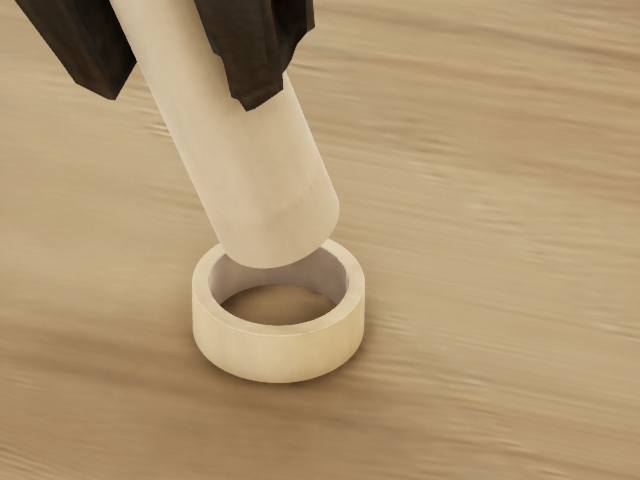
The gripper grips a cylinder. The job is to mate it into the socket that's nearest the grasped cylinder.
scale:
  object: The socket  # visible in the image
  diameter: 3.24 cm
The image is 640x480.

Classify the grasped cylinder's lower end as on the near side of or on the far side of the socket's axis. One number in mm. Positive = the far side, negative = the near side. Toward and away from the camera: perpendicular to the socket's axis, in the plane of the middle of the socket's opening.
0.0

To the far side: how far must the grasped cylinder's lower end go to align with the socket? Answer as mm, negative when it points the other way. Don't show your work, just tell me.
0.0

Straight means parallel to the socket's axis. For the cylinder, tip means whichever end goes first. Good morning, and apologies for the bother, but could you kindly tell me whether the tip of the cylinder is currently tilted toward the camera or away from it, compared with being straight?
Away

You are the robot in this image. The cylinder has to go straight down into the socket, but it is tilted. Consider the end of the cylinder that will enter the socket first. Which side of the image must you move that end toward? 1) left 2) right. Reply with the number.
1

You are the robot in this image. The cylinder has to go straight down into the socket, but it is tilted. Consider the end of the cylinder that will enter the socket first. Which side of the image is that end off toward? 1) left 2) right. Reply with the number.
2

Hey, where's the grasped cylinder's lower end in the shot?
(279, 222)

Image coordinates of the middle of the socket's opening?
(278, 280)

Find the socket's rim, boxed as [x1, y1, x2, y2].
[209, 238, 347, 324]

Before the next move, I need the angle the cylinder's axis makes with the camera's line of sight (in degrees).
46.9

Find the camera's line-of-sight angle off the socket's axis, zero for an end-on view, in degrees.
51.3

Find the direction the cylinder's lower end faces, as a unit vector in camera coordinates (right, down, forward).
[0.28, 0.67, 0.69]

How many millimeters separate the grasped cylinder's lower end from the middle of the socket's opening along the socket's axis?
17.4 mm

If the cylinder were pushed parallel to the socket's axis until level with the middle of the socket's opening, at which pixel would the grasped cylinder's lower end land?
(279, 280)

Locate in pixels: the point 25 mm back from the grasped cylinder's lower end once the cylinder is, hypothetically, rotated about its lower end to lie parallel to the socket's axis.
(279, 134)
